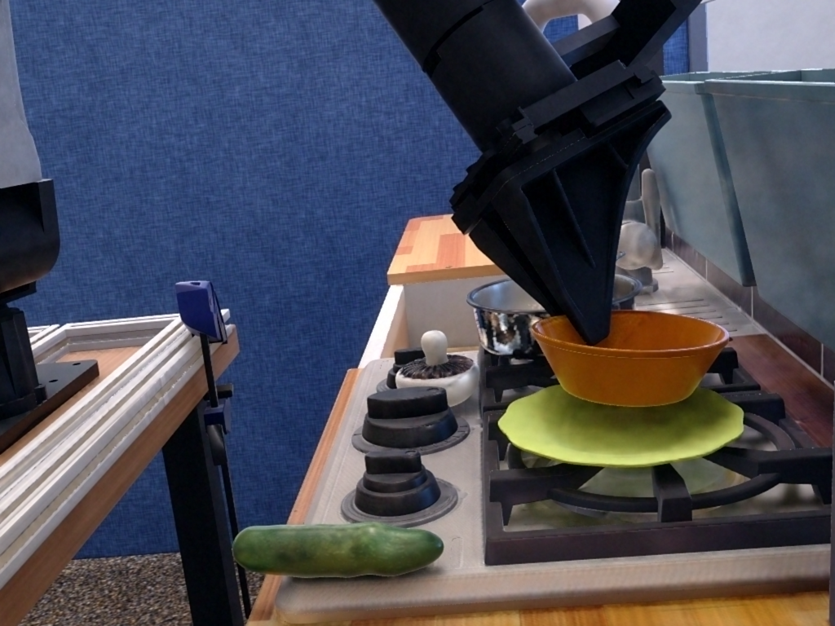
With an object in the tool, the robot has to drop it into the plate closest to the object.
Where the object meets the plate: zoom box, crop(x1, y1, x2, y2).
crop(440, 210, 830, 600)
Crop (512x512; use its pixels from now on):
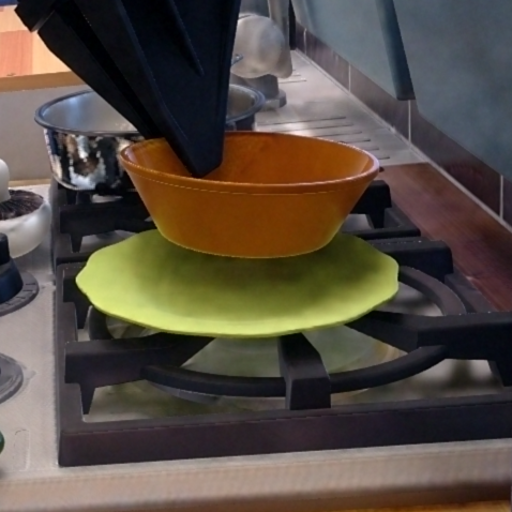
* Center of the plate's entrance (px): (248, 274)
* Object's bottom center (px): (243, 236)
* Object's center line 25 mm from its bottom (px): (247, 160)
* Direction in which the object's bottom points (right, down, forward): [0.00, 0.98, 0.19]
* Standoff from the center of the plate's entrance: 6.3 mm
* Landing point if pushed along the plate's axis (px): (244, 254)

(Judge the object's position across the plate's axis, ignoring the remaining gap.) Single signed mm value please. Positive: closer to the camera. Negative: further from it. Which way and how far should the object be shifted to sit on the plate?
18.2

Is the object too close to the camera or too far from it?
Too far

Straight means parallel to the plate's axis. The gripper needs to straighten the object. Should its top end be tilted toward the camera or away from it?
toward

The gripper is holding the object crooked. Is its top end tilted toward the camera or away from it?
away

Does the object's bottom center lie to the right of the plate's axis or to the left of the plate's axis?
Left

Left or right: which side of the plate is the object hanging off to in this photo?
left
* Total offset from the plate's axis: 18.2 mm
